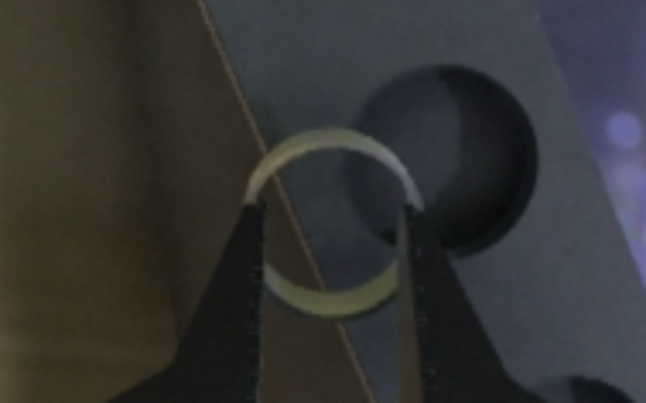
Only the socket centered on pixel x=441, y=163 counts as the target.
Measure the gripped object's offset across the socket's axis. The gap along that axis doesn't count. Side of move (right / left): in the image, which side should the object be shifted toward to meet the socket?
Right

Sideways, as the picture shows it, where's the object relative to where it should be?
Too far left

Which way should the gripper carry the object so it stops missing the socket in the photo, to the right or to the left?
It should carry it to the right.

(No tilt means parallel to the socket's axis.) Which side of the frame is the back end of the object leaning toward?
Left

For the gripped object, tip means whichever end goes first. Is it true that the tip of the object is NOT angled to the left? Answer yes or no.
yes

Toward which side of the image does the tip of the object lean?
Right

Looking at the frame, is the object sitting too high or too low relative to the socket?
Too low

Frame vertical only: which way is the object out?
Toward the bottom

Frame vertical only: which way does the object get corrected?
Toward the top
